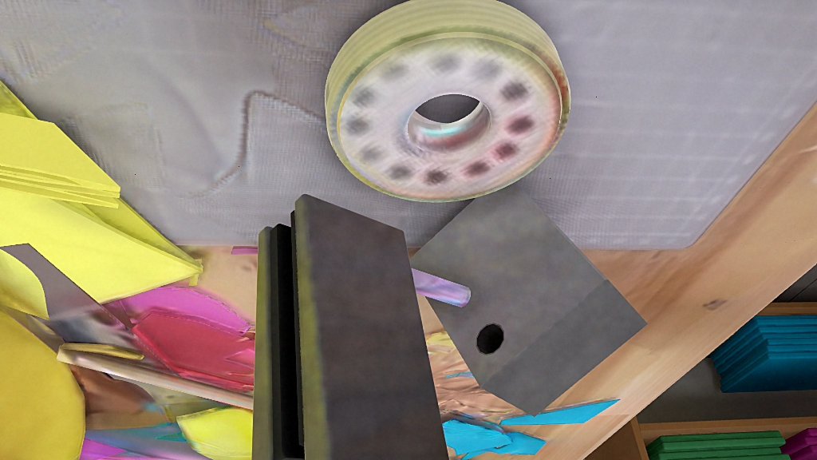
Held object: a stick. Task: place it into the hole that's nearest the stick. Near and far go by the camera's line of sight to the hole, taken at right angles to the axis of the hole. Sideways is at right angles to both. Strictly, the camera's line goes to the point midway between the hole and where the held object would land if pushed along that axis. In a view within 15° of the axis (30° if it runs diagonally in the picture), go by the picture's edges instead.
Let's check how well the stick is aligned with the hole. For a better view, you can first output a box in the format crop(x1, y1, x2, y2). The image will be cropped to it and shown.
crop(370, 230, 520, 380)
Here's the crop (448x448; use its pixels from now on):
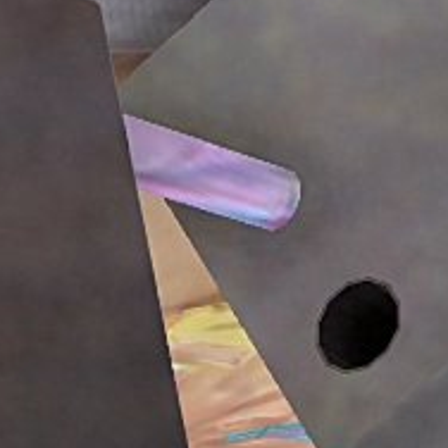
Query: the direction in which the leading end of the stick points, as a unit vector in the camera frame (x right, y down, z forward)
[0.73, 0.29, 0.62]
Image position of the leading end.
(278, 199)
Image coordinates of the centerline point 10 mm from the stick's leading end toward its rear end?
(203, 175)
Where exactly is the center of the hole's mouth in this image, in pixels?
(357, 324)
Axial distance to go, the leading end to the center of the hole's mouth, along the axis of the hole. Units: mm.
5.8 mm
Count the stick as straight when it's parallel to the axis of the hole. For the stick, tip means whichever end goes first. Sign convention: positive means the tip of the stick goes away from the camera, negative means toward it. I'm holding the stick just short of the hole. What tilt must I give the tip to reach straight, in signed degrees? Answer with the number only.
5
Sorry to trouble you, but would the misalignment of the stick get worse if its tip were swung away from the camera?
No
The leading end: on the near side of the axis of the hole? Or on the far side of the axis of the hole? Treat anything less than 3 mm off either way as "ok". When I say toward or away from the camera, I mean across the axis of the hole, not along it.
Far side
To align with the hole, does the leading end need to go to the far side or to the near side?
Near side
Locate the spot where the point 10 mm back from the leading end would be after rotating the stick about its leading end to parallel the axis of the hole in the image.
(221, 158)
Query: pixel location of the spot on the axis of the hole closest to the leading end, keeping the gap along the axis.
(326, 304)
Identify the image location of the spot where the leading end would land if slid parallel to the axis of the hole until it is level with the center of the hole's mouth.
(309, 222)
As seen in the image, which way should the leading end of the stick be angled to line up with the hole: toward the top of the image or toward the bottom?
bottom
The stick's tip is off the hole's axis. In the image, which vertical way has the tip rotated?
Up
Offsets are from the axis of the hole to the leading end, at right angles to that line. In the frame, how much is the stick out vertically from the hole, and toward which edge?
5.3 mm, toward the top edge
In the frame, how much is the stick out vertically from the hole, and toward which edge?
5.3 mm, toward the top edge
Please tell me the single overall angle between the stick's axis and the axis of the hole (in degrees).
13
